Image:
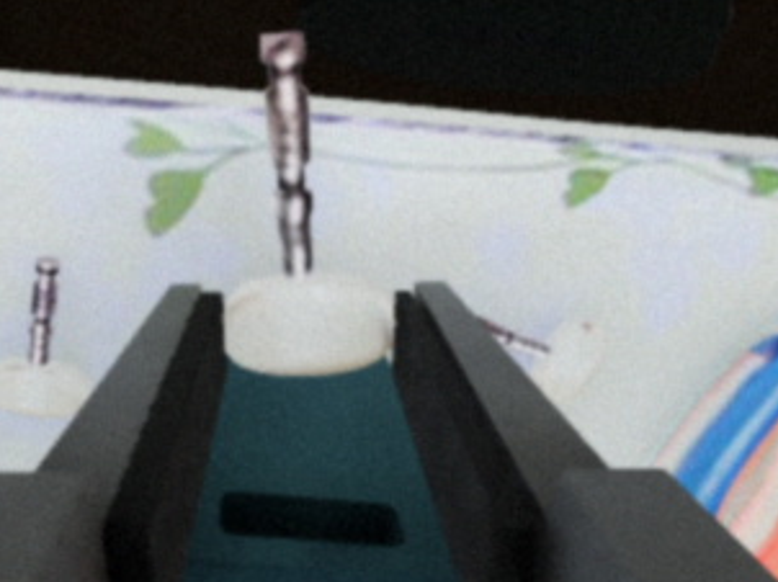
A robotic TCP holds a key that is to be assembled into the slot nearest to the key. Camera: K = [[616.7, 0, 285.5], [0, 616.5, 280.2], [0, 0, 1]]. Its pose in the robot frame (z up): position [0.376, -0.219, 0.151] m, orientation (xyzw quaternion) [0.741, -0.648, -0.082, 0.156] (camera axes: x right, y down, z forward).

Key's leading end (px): (311, 368)
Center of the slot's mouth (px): (312, 518)
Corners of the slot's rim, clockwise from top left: (220, 490), (394, 504), (409, 547), (218, 533)
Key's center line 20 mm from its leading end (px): (302, 231)
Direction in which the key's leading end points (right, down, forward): [0.07, 0.94, 0.34]
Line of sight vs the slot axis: 51 deg
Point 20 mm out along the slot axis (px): (337, 391)
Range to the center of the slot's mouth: 9.2 cm
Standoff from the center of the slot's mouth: 19 mm
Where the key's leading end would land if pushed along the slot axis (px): (291, 479)
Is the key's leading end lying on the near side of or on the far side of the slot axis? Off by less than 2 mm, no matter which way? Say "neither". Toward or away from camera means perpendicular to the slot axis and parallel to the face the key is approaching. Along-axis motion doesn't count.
Far side
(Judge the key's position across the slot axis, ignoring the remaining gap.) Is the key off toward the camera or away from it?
away
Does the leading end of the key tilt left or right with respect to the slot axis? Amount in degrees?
12 deg right
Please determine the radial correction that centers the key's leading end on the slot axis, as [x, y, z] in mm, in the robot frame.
[0.0, -2.1, 8.1]
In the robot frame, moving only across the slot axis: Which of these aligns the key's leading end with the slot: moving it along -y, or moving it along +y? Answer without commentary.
-y
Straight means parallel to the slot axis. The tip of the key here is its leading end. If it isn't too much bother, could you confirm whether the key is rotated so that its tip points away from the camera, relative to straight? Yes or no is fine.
Yes
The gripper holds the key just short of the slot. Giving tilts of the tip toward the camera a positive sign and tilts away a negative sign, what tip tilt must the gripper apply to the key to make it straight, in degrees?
+3°
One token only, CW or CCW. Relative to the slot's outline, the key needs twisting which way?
CCW
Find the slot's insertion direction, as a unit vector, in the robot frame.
[-1.00, 0.00, 0.00]
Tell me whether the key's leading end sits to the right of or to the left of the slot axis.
Left
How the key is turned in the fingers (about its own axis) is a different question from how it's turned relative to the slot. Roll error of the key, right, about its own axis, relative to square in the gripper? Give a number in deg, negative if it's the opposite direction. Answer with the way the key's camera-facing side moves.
0
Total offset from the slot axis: 8 mm
